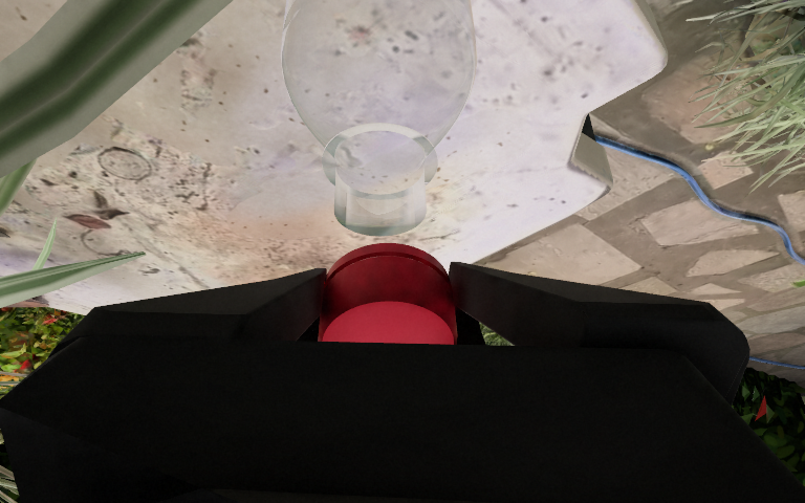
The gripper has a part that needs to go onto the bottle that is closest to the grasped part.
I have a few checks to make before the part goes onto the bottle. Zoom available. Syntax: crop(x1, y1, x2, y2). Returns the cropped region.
crop(260, 130, 540, 410)
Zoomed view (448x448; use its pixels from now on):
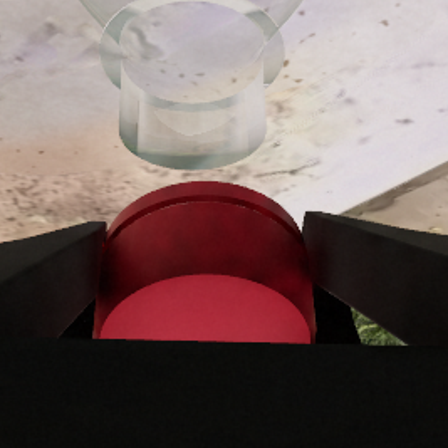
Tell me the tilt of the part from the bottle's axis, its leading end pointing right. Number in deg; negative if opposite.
0
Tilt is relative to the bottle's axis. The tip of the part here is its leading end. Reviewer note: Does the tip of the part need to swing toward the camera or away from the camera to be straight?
The tip needs to swing 20° toward the camera.
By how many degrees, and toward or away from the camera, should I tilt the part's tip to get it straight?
20 degrees, toward the camera.
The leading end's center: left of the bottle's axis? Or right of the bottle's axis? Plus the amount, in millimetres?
Right, 1.6 mm
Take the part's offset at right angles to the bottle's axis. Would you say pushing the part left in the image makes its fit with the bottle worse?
No
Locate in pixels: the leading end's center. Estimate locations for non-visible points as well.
[204, 259]
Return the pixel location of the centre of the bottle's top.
[192, 132]
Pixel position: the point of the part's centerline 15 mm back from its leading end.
[205, 333]
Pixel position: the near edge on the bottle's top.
[192, 87]
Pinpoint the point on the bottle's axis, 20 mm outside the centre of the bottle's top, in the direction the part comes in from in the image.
[193, 238]
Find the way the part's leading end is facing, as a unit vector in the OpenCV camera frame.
[-0.03, -0.64, 0.76]
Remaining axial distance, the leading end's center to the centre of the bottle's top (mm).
23.8 mm
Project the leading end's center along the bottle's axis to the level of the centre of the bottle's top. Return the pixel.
[202, 131]
